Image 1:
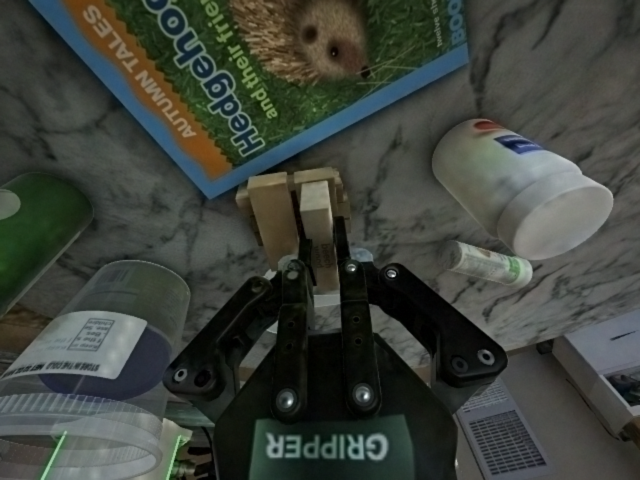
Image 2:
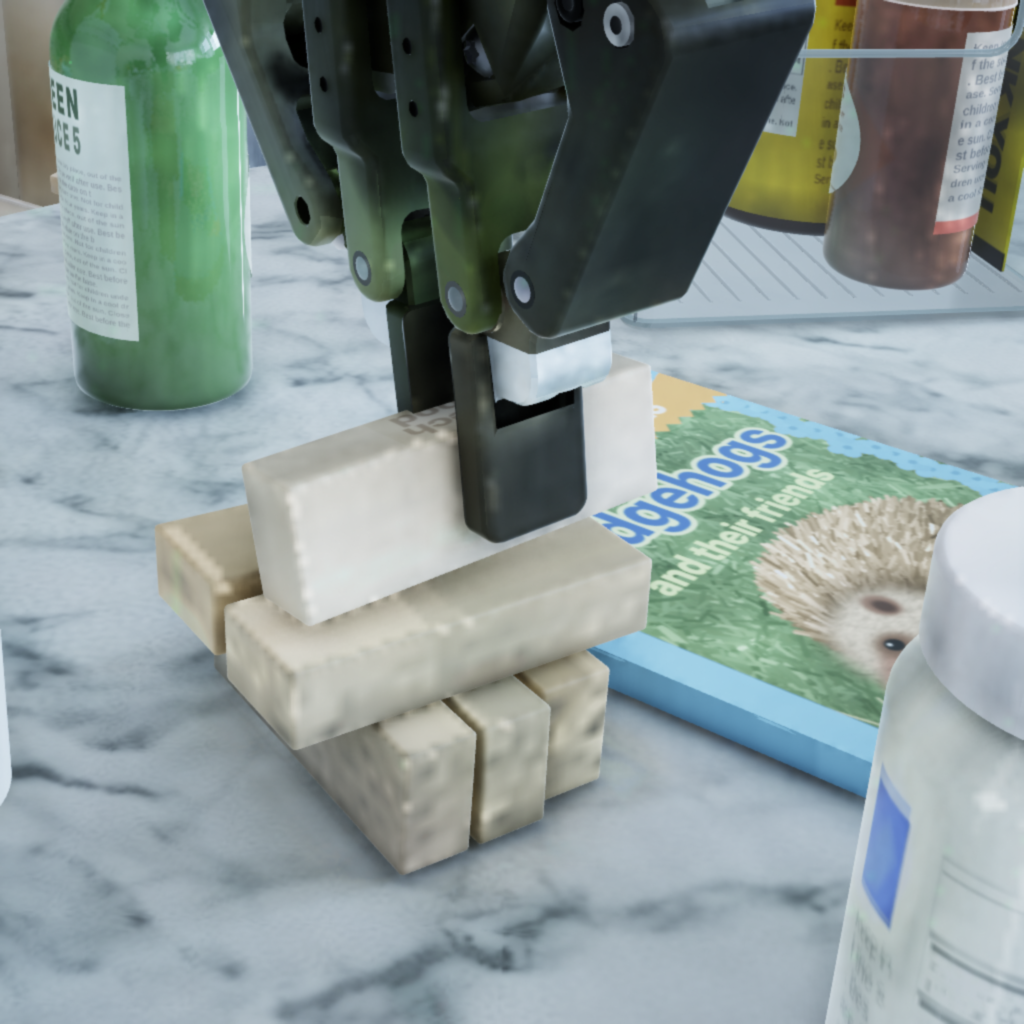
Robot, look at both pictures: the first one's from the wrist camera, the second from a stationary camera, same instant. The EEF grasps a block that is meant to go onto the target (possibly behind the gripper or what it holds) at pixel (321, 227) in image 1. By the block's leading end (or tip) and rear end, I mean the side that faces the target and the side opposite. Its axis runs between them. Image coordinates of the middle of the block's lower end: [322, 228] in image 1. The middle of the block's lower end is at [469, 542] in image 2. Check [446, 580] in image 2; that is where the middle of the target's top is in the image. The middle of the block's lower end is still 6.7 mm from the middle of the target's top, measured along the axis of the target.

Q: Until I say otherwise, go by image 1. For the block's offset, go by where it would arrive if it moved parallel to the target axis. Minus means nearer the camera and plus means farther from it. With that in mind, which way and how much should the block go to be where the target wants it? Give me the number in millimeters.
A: +4.4 mm

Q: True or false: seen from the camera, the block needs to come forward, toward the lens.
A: False

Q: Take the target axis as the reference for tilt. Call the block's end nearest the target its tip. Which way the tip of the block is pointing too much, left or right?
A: It points too much to the right.

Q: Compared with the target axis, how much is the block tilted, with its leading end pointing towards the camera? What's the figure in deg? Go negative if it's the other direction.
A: 4

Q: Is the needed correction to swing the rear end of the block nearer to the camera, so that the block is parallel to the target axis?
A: yes
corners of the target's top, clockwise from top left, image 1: [293, 182], [334, 175], [343, 262], [311, 267]
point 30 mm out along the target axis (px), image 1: [326, 257]
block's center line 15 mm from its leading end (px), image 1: [322, 244]
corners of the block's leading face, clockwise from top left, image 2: [263, 597], [607, 468], [658, 491], [307, 629]
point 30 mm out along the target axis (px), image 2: [451, 426]
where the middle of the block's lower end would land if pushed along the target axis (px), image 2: [468, 574]
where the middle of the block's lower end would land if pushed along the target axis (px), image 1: [321, 222]
